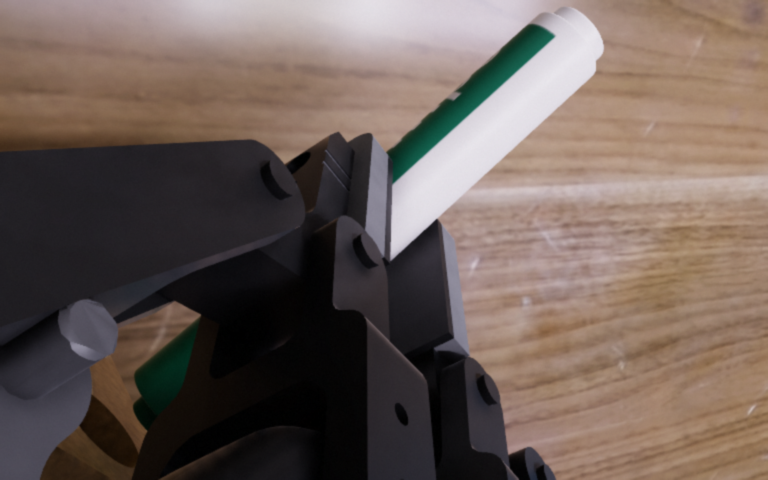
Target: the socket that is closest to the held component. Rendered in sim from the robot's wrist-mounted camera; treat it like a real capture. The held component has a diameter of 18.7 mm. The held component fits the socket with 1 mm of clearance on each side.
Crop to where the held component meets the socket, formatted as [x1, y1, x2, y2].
[40, 290, 230, 480]
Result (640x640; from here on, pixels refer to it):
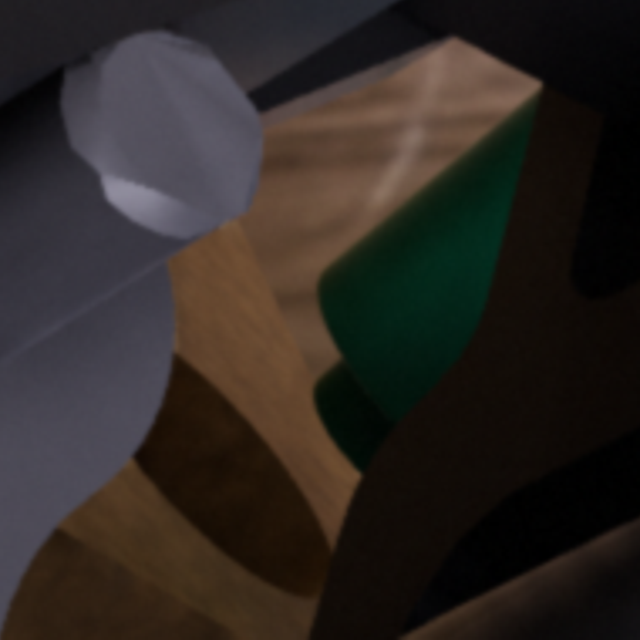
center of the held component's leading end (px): (373, 446)
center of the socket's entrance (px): (207, 453)
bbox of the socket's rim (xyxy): [72, 313, 335, 598]
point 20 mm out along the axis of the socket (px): (488, 214)
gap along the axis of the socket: 7 mm
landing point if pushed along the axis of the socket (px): (278, 528)

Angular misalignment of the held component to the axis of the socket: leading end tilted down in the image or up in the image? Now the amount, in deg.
down, 2°

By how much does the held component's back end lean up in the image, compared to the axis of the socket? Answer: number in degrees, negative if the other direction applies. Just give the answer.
2

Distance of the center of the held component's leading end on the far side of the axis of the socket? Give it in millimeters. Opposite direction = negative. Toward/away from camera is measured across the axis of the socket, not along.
1

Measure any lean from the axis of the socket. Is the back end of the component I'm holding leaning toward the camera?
Yes.

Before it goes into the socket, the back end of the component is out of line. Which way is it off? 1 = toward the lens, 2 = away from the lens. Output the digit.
1
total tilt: 5°
